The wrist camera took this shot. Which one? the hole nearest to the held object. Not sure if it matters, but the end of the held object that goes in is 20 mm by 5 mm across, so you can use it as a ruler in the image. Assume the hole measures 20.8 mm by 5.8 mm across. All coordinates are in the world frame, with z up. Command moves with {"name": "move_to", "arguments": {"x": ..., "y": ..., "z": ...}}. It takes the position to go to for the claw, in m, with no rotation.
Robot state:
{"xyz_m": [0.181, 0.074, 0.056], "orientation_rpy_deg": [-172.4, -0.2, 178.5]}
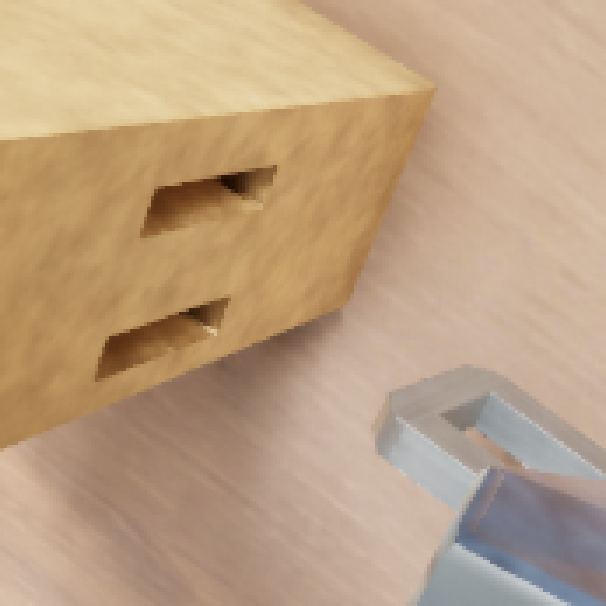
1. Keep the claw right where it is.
{"name": "move_to", "arguments": {"x": 0.181, "y": 0.074, "z": 0.056}}
